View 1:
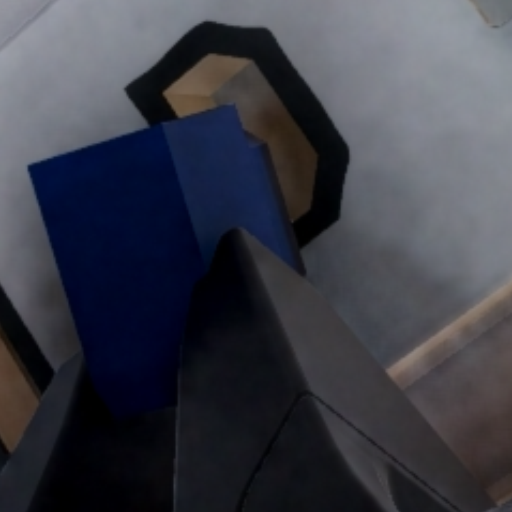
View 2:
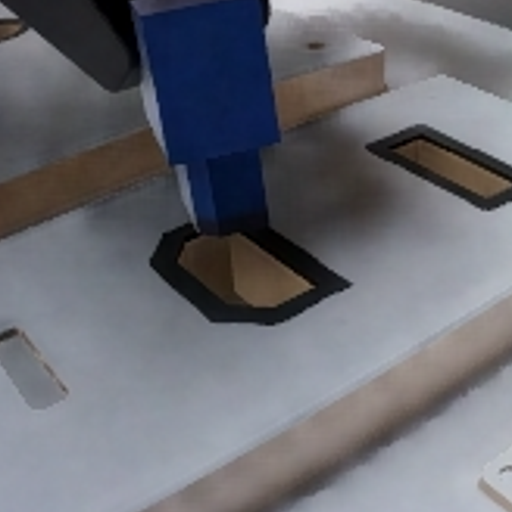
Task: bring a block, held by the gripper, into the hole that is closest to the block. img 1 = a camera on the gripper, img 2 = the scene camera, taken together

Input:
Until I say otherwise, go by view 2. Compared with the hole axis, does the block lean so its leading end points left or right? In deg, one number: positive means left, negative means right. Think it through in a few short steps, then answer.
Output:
Leading end at [221, 206]
20 mm back along its center line: [193, 48]
If it were straight, that would be at [205, 52]
The difference has a component of 11.7 px left
At about 9.01 px/mm, that's 11.7 / 9.01 = 1.3 mm
Its tail end leans asin(1.3 / 20) = 4° that way, so its leading end points right
Answer: -4
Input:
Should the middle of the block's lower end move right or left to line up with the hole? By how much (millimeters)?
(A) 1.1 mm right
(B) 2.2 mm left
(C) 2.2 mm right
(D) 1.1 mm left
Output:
A
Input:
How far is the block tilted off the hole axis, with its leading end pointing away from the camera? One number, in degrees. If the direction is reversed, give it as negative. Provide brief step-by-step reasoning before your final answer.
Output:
If it were straight, the block would be seen about 59° from end-on
It's seen about 66° from end-on
Its tail end leans 66 - 59 = 7° away from the camera, so its leading end points towards the camera
Answer: -7
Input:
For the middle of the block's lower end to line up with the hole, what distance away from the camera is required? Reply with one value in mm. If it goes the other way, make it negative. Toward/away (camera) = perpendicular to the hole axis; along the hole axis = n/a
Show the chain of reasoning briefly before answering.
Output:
View 2: leading end at [221, 206], hole at [236, 264]
View 1: leading end at [248, 218], hole at [246, 138]
Let g be the gap along the axis, d the offset away from view 2's camera, and s the offset to the right in view 2
s ≈ -1.1 mm
In view 2 it looks 7.2 mm out along the axis: 0.82 g + 0.57 d = 7.2
In view 1 it looks 7.5 mm across the axis (down is positive): 1.0 d + 0.1 s = 7.5
Solving: g = 3.5 mm, d = 7.6 mm
Answer: -7.6
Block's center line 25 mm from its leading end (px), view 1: [140, 271]
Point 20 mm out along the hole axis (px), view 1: [148, 137]
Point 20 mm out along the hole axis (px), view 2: [221, 107]
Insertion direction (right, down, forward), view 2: [0.07, 0.81, 0.59]
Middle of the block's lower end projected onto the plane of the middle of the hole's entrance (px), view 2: [223, 230]
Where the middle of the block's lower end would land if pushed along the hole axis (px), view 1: [263, 217]
